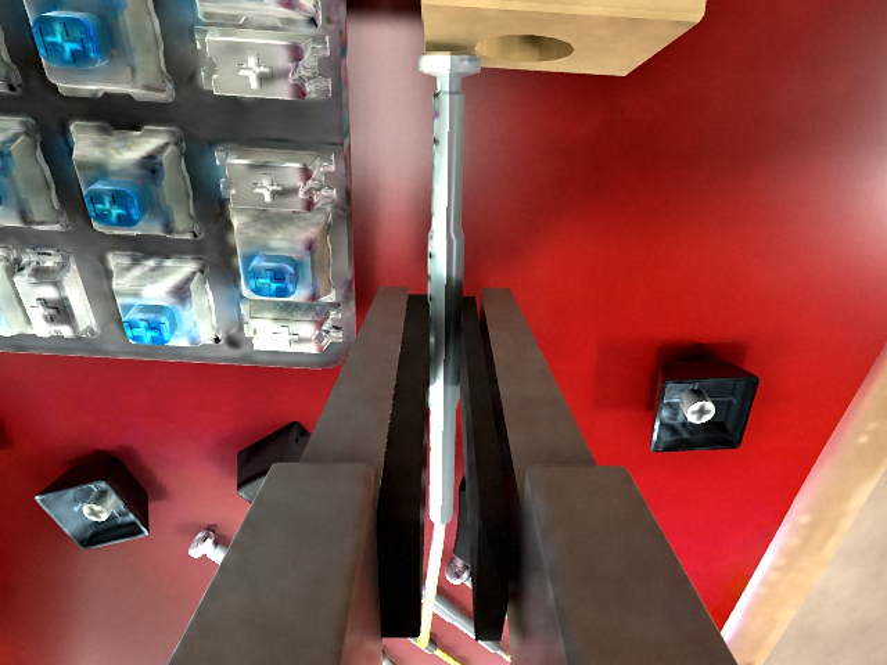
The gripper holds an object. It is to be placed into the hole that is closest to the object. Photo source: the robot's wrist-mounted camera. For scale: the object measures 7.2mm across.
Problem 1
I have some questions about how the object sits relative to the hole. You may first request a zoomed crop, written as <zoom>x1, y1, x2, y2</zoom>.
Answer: <zoom>250, 0, 640, 390</zoom>
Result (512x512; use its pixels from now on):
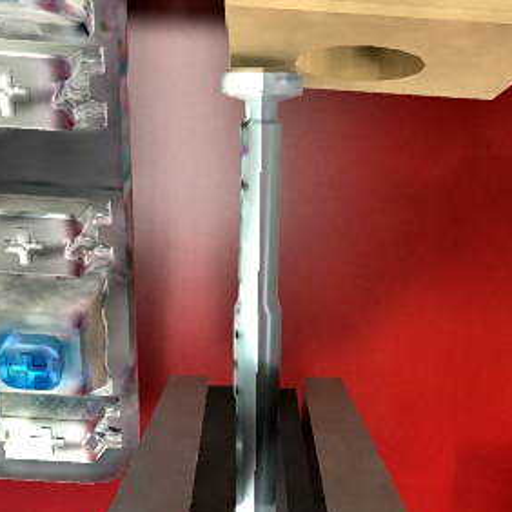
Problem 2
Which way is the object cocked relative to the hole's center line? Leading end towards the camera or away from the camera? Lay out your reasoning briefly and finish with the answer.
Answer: If it were straight, the object would be seen about 76° from end-on
It's seen about 88° from end-on
Its rear end leans 88 - 76 = 12° away from the camera, so its leading end points towards the camera
Answer: Towards
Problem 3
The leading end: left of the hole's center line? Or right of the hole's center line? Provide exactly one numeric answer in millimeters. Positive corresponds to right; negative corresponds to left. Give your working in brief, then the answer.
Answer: Leading end at (262, 68), hole at (359, 64)
Gap along the axis ≈ 0.7 mm
Pushed straight in, it lands at (262, 59)
Its miss has a component of 97.2 px left
Scale that way ≈ 11.62 px/mm
Offset = 97.2 / 11.62 = 8.4 mm
Answer: -8.4
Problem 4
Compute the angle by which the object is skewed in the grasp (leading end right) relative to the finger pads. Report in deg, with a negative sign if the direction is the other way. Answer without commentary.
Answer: +1
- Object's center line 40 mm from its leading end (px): (248, 480)
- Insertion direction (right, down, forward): [0.06, -0.98, -0.20]
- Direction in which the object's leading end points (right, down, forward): [0.03, -0.91, -0.40]
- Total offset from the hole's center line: 8.4 mm
